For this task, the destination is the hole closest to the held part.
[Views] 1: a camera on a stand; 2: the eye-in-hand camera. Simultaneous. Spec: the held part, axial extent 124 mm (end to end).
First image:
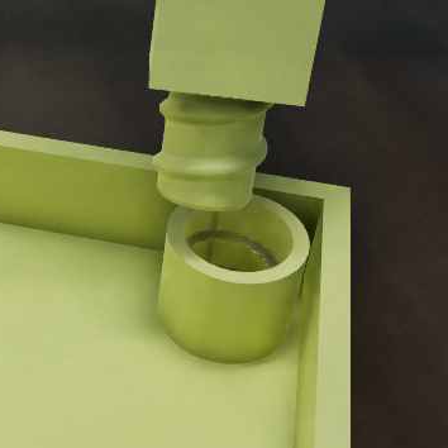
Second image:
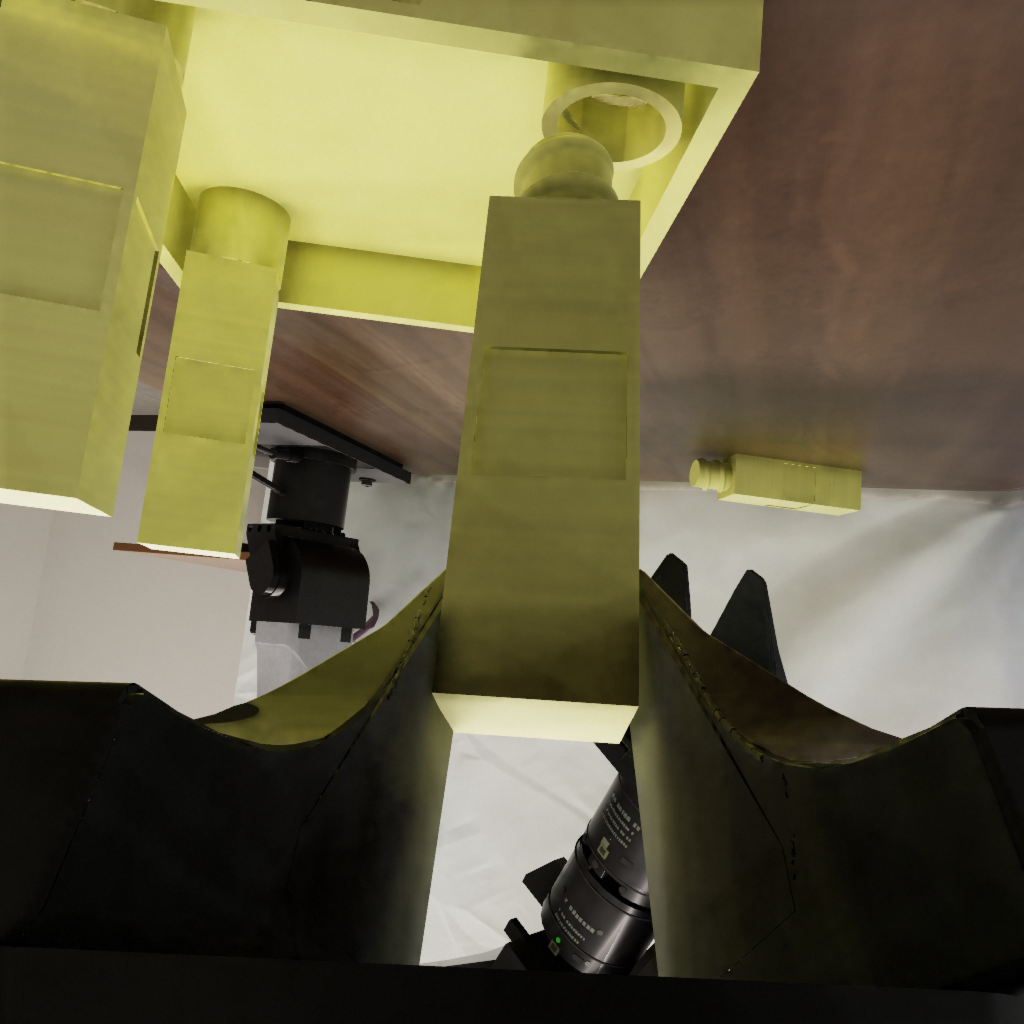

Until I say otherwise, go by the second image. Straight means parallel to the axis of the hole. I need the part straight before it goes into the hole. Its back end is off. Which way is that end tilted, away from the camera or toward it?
Toward the camera.

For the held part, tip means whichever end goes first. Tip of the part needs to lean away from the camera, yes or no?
No
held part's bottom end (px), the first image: (203, 194)
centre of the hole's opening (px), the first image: (238, 234)
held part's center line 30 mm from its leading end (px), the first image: (225, 56)
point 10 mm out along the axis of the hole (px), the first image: (244, 199)
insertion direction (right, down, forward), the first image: [-0.06, 0.76, 0.64]
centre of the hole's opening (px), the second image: (610, 130)
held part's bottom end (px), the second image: (568, 168)
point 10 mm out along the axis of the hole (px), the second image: (607, 170)
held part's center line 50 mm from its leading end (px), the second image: (557, 345)
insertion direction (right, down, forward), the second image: [0.10, -0.98, 0.15]
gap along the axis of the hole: 10.3 mm
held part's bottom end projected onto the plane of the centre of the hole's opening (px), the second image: (572, 127)
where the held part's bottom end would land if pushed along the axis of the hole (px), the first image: (198, 230)
